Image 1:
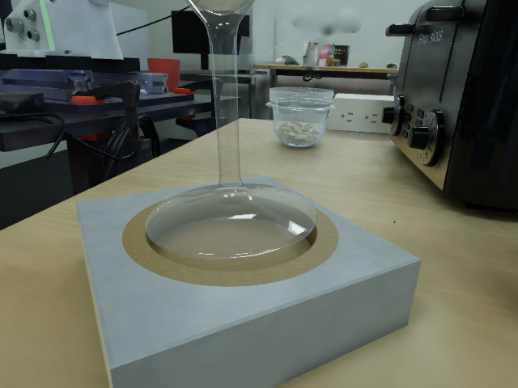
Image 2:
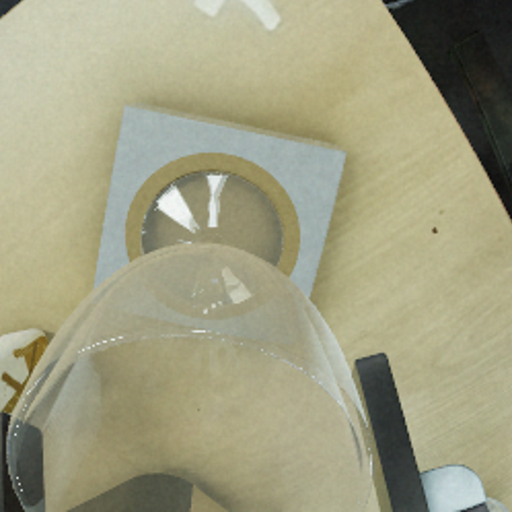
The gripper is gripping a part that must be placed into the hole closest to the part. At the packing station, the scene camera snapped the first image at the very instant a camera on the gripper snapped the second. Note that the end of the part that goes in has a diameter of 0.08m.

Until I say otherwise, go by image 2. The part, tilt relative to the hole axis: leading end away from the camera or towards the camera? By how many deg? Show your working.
If it were straight, the part would be seen about 18° from end-on
It's seen about 15° from end-on
Its back end leans 18 - 15 = 3° towards the camera, so its leading end points away from the camera
=> 3° away
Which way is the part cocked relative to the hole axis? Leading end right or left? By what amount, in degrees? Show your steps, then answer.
Leading end at [211, 242]
50 mm back along its center line: [208, 269]
If it were straight, that would be at [206, 274]
The difference has a component of 1.7 px right
At about 2.14 px/mm, that's 1.7 / 2.14 = 0.8 mm
Its back end leans asin(0.8 / 50) = 1° that way, so its leading end points left
=> 1° left
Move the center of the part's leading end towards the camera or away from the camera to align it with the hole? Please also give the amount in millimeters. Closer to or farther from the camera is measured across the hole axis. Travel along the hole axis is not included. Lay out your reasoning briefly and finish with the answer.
Image 2: leading end at [211, 242], hole at [211, 239]
Image 1: leading end at [232, 215], hole at [232, 225]
Let g be the gap along the axis, d the offset away from image 2's camera, and s the offset to the right in image 2
s ≈ 0.1 mm
In image 2 it looks 1.3 mm out along the axis: 0.31 g + 0.95 d = 1.3
In image 1 it looks 4.4 mm out along the axis: 0.9 g + 0.2 d + 0.38 s = 4.4
Solving: g = 4.9 mm, d = -0.2 mm
=> 0.2 mm away
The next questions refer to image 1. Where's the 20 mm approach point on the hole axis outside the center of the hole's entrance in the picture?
[233, 185]
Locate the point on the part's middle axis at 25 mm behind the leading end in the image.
[229, 165]
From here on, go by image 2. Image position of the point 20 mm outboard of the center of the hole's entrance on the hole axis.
[209, 251]
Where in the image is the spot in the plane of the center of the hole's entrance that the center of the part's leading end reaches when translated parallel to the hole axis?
[212, 239]
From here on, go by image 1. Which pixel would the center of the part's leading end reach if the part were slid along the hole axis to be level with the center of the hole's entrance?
[232, 225]
